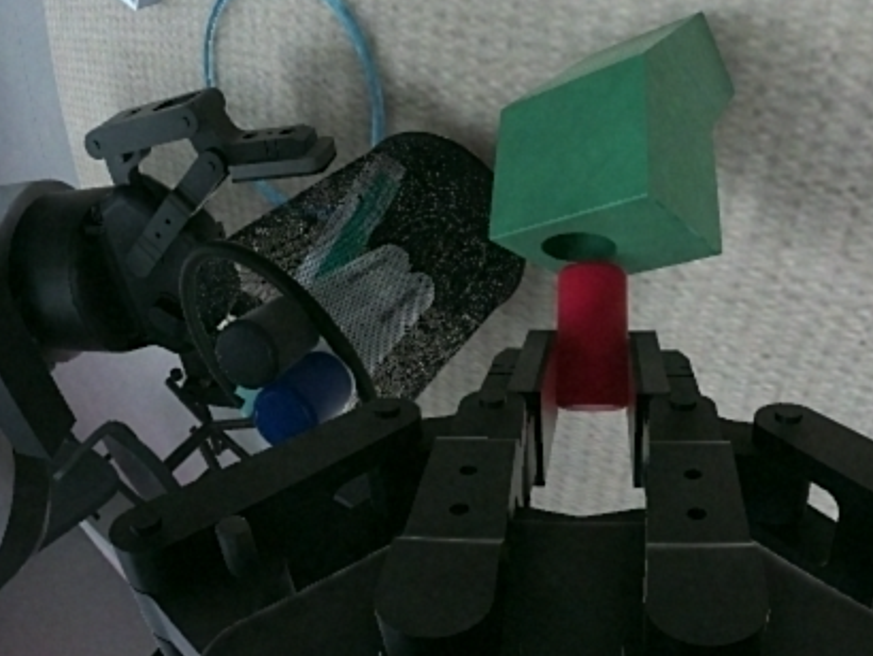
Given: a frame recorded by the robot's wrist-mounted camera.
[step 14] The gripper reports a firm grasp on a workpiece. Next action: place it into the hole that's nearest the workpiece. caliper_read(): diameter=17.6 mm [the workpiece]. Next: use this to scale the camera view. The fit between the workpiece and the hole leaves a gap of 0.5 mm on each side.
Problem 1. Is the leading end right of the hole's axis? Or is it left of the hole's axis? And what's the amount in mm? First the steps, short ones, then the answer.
Leading end at [592, 271], hole at [579, 248]
Gap along the axis ≈ 3.0 mm
Pushed straight in, it lands at [592, 260]
Its miss has a component of 13.7 px right
Scale that way ≈ 4.02 px/mm
Offset = 13.7 / 4.02 = 3.4 mm
=> right, 3.4 mm
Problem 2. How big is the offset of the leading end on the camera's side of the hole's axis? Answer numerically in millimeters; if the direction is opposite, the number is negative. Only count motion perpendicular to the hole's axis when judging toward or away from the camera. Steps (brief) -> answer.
Leading end at [592, 271], hole at [579, 248]
Gap along the axis ≈ 3.0 mm
Pushed straight in, it lands at [592, 260]
Its miss has a component of 12.1 px away from the camera
Scale that way ≈ 1.51 px/mm
Offset = 12.1 / 1.51 = 8.0 mm
=> -8.0
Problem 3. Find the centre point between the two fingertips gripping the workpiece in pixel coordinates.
[592, 378]
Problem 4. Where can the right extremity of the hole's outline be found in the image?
[617, 248]
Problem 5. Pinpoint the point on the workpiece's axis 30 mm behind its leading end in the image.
[592, 389]
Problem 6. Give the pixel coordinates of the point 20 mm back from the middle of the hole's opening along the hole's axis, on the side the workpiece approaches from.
[577, 327]
